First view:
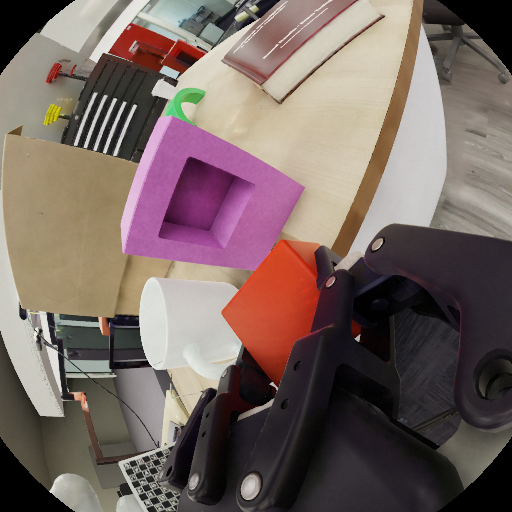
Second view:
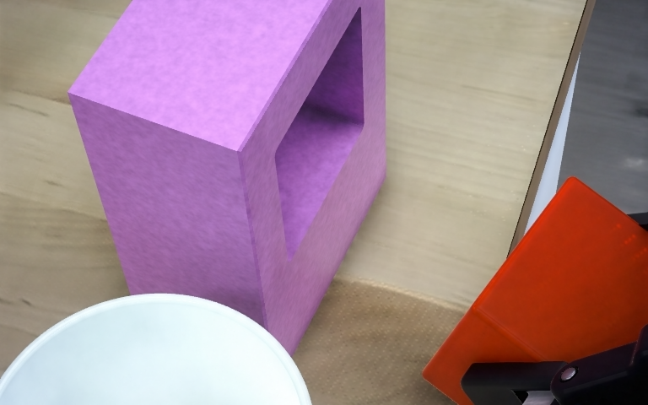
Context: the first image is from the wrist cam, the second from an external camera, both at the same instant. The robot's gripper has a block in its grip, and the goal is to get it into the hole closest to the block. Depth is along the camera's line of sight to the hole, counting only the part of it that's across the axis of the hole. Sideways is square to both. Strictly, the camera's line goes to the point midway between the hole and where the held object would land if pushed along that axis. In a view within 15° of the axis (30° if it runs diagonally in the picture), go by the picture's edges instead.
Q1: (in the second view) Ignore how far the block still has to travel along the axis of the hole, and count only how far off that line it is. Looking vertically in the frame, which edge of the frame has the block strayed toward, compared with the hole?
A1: The bottom edge

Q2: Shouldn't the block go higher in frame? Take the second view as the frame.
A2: Yes

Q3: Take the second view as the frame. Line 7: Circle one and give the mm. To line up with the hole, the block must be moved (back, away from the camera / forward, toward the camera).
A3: Forward, toward the camera, 13.6 mm

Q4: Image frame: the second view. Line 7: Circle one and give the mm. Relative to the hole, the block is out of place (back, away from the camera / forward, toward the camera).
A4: Back, away from the camera, 13.6 mm

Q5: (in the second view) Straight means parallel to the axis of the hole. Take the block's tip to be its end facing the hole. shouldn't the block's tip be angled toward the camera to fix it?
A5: no

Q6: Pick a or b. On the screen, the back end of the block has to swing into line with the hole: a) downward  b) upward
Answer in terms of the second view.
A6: b

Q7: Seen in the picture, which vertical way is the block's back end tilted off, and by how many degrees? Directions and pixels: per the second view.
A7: Down, 17°

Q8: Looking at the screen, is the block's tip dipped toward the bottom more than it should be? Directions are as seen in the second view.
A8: No
